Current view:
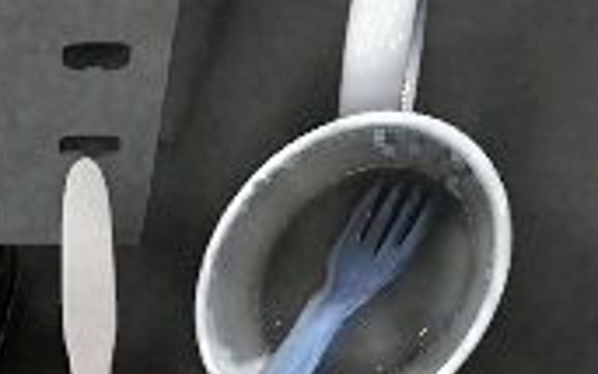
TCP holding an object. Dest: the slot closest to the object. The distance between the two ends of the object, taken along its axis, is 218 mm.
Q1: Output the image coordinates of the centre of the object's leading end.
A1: (84,160)
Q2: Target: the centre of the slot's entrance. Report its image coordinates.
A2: (89,147)
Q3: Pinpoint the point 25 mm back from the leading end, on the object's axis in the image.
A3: (87,222)
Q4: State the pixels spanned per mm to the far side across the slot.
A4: 3.3
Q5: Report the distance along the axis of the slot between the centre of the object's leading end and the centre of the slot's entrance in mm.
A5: 16 mm
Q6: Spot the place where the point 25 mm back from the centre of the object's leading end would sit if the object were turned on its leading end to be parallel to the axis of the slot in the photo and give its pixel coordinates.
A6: (79,220)
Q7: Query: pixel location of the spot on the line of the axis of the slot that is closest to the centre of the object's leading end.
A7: (86,182)
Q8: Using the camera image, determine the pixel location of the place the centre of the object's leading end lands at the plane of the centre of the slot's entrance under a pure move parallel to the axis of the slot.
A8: (87,124)
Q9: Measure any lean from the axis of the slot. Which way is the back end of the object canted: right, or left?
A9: It's canted right.
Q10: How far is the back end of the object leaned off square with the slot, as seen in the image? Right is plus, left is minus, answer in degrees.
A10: 5°
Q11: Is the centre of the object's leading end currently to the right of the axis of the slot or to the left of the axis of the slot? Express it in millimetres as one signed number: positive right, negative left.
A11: -1
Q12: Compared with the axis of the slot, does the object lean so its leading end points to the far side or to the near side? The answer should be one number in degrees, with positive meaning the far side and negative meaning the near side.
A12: -1
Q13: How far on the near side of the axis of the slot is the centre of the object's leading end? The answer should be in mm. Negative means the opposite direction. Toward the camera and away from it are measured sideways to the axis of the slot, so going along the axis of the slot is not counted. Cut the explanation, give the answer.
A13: 7
